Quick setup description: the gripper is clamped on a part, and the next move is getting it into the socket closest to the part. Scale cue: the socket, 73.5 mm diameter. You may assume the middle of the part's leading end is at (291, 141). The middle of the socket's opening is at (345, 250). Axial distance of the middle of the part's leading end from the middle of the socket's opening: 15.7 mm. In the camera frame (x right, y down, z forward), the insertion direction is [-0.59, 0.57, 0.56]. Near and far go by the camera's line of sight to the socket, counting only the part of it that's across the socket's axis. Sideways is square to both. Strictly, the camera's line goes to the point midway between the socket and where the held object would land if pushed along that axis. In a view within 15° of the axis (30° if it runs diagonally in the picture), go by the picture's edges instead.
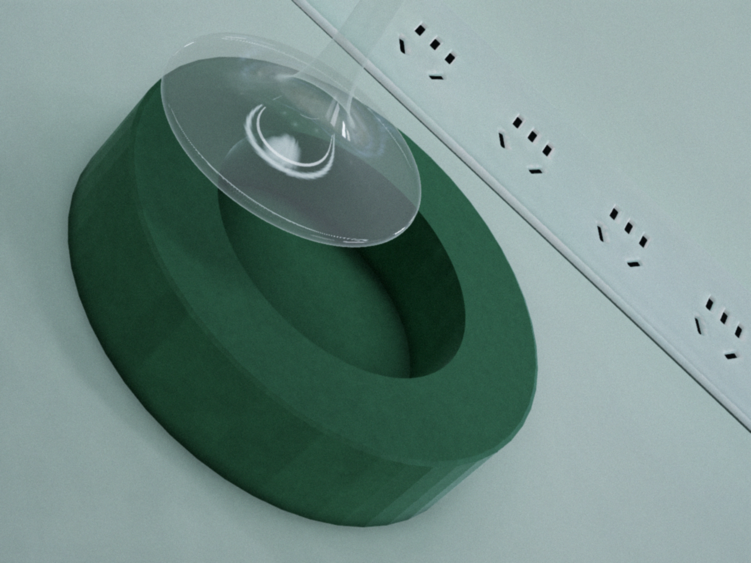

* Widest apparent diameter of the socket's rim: 305 px
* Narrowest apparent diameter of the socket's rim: 171 px
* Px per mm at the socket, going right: 4.1
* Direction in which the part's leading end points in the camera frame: [-0.49, 0.66, 0.57]
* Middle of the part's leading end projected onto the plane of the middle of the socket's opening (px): (253, 182)
